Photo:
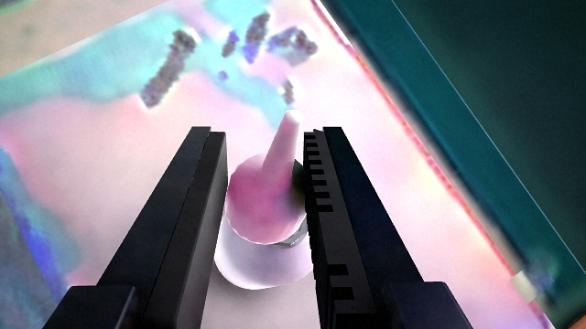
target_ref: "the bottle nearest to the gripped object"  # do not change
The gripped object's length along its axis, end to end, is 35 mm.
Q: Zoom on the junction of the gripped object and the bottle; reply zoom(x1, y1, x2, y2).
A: zoom(100, 49, 380, 329)
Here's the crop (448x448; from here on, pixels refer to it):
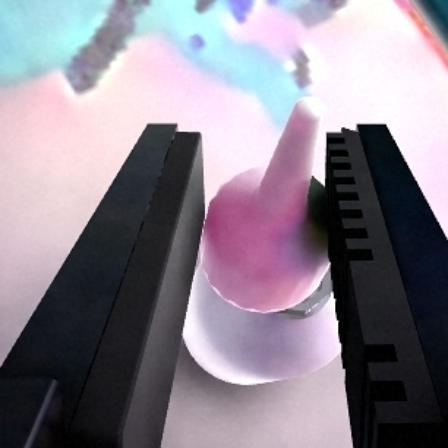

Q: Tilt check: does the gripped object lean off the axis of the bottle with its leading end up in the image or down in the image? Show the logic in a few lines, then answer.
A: Leading end at (262, 254)
30 mm back along its center line: (297, 132)
If it were straight, that would be at (282, 191)
The difference has a component of 61.7 px up in the image
At about 9.89 px/mm, that's 61.7 / 9.89 = 6.2 mm
Its tail end leans asin(6.2 / 30) = 12° that way, so its leading end points down in the image
Answer: down

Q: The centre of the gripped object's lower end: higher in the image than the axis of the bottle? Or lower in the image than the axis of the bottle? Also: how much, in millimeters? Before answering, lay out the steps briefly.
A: Leading end at (262, 254), bottle at (296, 275)
Gap along the axis ≈ 34.4 mm
Pushed straight on, it lands at (250, 294)
Its miss has a component of 19.8 px down in the image
Scale that way ≈ 5.76 px/mm
Offset = 19.8 / 5.76 = 3.4 mm
Answer: 3.4 mm lower

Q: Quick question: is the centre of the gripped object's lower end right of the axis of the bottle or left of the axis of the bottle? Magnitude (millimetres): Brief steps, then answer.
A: Leading end at (262, 254), bottle at (296, 275)
Gap along the axis ≈ 34.4 mm
Pushed straight on, it lands at (250, 294)
Its miss has a component of 45.8 px left
Scale that way ≈ 5.78 px/mm
Offset = 45.8 / 5.78 = 7.9 mm
Answer: 7.9 mm left

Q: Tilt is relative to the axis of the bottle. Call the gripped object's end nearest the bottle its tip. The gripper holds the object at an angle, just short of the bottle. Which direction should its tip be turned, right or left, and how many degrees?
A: Right, 3 degrees

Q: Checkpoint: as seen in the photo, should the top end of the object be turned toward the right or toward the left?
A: left
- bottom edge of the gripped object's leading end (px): (263, 315)
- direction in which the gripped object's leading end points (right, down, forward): [-0.16, 0.47, 0.87]
